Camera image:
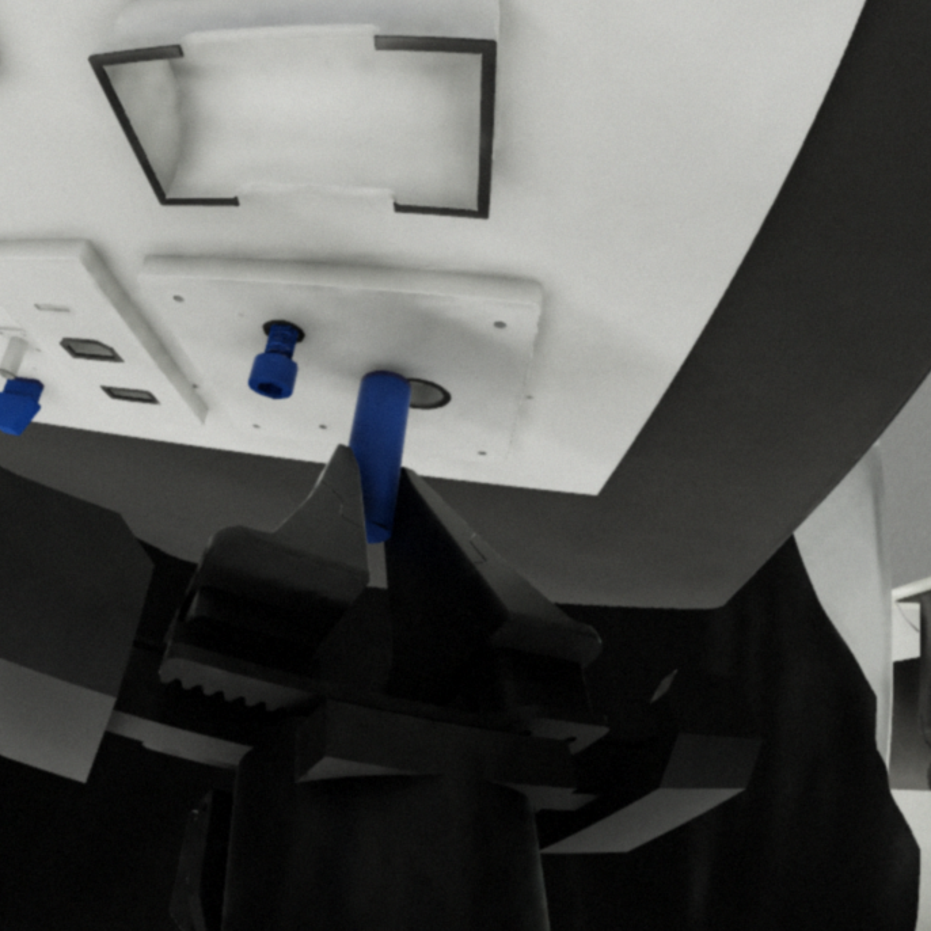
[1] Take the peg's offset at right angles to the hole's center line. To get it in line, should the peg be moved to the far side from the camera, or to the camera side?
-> To the far side from the camera, 7.8 mm.

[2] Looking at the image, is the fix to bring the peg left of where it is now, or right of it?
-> The fix is to bring it right.

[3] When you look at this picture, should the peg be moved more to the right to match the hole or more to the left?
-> right

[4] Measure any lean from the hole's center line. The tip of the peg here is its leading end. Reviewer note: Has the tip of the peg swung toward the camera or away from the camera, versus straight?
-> The tip has swung 9° away from the camera.

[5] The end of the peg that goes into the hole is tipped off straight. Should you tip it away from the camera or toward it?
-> toward
